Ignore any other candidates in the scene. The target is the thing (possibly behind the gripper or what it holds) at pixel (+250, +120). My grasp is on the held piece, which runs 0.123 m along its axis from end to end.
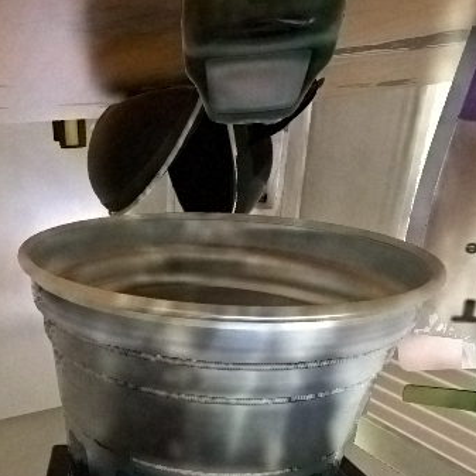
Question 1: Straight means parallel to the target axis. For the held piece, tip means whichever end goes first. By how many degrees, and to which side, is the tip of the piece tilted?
4° to the right
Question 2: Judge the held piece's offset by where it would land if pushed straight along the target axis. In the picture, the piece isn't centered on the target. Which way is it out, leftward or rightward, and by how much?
Leftward, 5 mm
